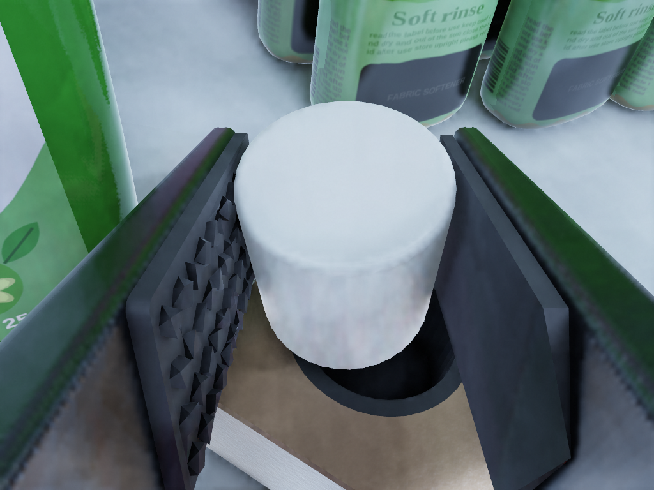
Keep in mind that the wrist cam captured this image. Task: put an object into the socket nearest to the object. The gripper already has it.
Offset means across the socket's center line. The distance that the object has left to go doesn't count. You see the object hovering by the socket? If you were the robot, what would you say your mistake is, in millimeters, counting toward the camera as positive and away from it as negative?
+2.6 mm

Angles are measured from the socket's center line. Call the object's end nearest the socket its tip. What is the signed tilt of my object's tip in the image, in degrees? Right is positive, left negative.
6°

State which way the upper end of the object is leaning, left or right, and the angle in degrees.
Left, 6 degrees

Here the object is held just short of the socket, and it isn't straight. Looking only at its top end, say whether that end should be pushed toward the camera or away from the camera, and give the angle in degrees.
Away from the camera, 9°

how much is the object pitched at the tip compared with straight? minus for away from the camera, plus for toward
-9°

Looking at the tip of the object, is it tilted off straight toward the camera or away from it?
Away

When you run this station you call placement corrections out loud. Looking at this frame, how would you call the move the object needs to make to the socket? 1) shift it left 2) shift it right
2

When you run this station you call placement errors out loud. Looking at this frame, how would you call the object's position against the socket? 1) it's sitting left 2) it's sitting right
1
